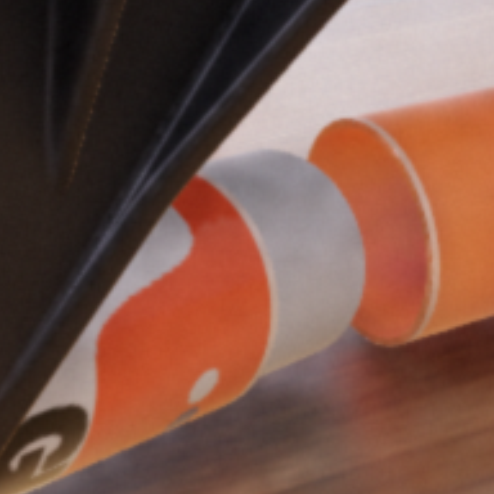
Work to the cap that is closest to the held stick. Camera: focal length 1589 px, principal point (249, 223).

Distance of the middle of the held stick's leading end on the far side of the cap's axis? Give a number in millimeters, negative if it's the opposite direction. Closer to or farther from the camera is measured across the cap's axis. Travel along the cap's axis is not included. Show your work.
Leading end at (276, 253), cap at (363, 233)
Gap along the axis ≈ 11.7 mm
Pushed straight in, it lands at (363, 231)
Its miss has a component of 0.6 px towards the camera
Scale that way ≈ 4.34 px/mm
Offset = 0.6 / 4.34 = 0.1 mm
Answer: -0.1

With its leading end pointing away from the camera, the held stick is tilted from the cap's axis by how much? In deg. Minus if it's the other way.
+25

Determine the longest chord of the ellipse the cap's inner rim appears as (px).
217

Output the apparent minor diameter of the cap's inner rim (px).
110

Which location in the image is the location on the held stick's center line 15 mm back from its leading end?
(194, 281)

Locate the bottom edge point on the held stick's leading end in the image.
(306, 355)

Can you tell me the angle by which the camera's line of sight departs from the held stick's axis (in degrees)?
38

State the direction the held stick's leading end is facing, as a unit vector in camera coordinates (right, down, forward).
[0.60, -0.18, 0.78]
